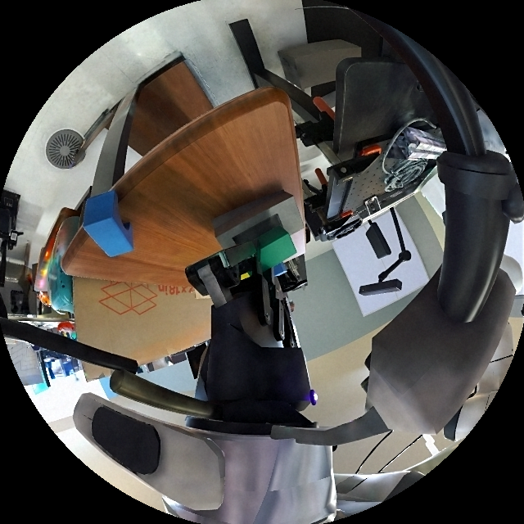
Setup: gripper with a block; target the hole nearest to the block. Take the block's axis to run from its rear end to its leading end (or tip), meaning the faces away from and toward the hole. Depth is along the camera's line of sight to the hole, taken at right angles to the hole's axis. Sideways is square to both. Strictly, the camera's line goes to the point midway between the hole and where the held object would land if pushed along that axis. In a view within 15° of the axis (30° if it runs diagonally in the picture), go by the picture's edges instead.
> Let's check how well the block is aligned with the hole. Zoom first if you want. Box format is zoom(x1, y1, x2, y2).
zoom(210, 200, 310, 300)
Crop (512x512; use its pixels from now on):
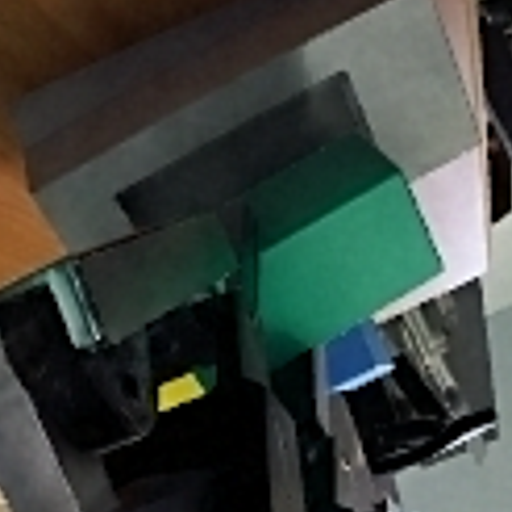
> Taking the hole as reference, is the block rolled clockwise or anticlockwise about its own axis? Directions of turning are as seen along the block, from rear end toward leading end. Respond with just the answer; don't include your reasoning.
anticlockwise
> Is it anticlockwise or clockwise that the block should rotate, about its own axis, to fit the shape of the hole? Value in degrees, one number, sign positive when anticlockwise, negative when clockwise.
-2
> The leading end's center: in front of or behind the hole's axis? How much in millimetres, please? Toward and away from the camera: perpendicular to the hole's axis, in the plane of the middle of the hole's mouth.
13 mm behind
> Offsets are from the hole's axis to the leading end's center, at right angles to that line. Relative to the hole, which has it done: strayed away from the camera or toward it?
away
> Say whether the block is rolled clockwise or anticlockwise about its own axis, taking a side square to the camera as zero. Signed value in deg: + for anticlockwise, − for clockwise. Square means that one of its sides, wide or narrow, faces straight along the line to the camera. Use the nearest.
-3
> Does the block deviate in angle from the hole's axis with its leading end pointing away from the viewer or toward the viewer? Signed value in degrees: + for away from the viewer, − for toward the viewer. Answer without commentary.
4
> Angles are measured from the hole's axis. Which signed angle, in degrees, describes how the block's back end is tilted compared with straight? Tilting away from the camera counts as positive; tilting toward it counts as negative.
-4°
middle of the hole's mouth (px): [254, 182]
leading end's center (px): [271, 238]
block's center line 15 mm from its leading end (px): [288, 265]
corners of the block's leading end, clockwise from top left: [133, 256], [355, 126], [400, 222], [191, 344]
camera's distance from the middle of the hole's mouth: 22.0 cm
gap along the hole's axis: 4 mm
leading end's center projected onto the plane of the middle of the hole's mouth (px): [266, 231]
